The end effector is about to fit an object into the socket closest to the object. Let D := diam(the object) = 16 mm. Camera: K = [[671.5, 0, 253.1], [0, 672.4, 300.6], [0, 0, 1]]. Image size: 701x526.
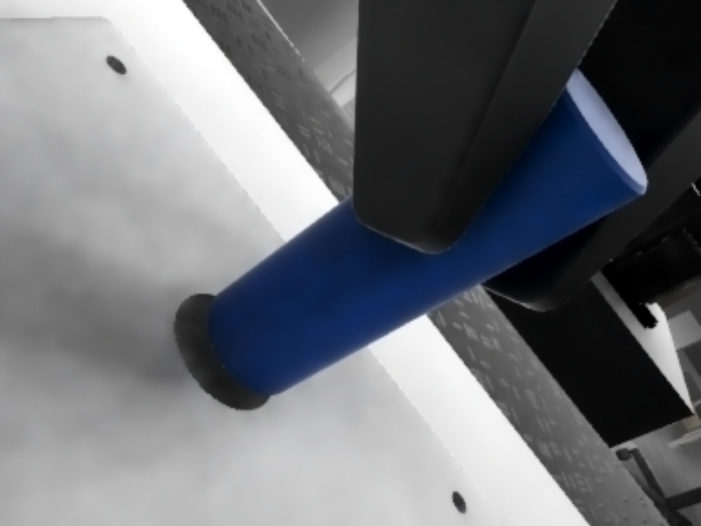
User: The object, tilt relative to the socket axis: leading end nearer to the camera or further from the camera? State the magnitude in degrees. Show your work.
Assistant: If it were straight, the object would be seen about 55° from end-on
It's seen about 50° from end-on
Its rear end leans 55 - 50 = 5° nearer to the camera, so its leading end points further from the camera
So: Further, 5°
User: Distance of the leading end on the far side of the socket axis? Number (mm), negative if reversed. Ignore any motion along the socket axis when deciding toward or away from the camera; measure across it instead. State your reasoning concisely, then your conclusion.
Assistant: Leading end at (251, 341), socket at (227, 349)
Gap along the axis ≈ 1.6 mm
Pushed straight in, it lands at (244, 347)
Its miss has a component of 15.1 px further from the camera
Scale that way ≈ 4.42 px/mm
Offset = 15.1 / 4.42 = 3.4 mm
So: 3.4
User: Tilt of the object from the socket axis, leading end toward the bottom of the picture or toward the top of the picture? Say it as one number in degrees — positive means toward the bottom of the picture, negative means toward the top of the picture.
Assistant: -2
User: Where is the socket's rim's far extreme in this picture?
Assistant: (257, 328)
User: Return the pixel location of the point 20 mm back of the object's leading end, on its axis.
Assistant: (361, 270)
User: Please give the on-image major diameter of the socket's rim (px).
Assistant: 130 px
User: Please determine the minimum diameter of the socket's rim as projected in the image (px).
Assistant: 79 px
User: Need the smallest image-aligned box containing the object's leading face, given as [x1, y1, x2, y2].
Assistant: [205, 289, 294, 396]
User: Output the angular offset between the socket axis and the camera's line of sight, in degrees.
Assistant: 53°
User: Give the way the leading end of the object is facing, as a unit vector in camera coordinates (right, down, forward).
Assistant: [-0.65, 0.45, 0.61]
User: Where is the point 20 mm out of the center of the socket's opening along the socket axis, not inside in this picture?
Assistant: (338, 270)
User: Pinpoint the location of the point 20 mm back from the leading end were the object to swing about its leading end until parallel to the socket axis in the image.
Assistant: (363, 263)
